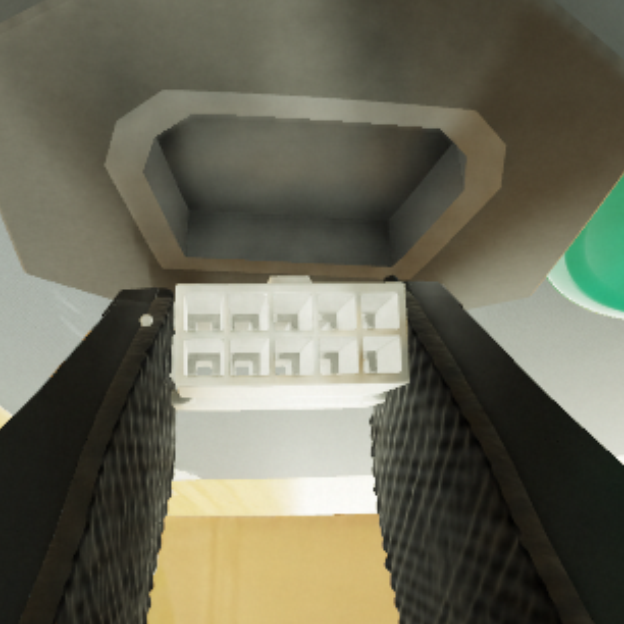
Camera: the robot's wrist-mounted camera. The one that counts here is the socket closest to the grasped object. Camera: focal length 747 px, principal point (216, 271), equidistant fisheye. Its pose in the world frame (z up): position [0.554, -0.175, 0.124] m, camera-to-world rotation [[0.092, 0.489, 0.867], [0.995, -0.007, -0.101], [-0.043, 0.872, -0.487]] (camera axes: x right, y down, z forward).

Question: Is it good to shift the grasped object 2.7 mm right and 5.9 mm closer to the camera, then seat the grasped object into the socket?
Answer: Not yet. Swing the grasped object's rear end 15° closer to the camera, pivoting on its leading end. Then make that move, and push it straight in.
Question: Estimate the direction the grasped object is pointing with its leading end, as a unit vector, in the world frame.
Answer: [-0.27, -0.02, -0.96]
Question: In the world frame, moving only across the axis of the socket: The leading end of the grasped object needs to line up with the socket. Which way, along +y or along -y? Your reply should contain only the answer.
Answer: +y
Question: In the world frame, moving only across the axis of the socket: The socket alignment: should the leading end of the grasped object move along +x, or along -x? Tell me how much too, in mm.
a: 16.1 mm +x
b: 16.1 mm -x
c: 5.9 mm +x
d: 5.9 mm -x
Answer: d
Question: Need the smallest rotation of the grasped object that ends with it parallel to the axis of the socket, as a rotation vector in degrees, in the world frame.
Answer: [1, -15, 0]
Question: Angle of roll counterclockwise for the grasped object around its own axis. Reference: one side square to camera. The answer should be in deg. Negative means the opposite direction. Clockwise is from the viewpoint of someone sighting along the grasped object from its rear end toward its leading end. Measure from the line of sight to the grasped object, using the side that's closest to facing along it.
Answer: -6
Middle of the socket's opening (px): (303, 200)
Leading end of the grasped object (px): (279, 297)
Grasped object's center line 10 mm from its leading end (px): (281, 387)
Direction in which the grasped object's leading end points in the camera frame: [-0.01, -0.97, 0.24]
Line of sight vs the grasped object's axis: 78°
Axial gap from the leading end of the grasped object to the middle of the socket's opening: 8.8 mm
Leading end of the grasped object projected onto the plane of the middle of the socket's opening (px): (279, 229)
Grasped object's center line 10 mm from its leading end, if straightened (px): (279, 381)
